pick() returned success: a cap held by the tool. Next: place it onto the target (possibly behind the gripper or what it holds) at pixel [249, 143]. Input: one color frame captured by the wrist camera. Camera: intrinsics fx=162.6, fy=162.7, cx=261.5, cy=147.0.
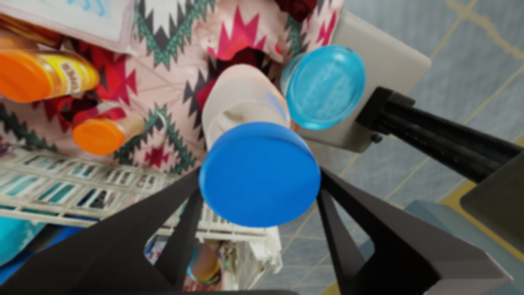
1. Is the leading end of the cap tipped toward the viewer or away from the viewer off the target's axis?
away
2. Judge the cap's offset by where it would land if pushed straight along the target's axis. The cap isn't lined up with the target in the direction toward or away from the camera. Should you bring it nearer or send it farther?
Nearer
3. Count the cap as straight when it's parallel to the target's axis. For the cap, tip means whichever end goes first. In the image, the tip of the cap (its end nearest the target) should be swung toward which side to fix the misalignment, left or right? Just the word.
left
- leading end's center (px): (259, 172)
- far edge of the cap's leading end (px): (264, 209)
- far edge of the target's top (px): (255, 174)
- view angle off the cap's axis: 36.3 degrees
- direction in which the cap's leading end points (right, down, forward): [-0.02, -0.46, 0.89]
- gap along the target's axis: 29.0 mm
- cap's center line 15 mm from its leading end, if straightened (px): (262, 187)
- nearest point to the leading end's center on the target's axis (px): (252, 165)
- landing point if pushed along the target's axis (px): (256, 150)
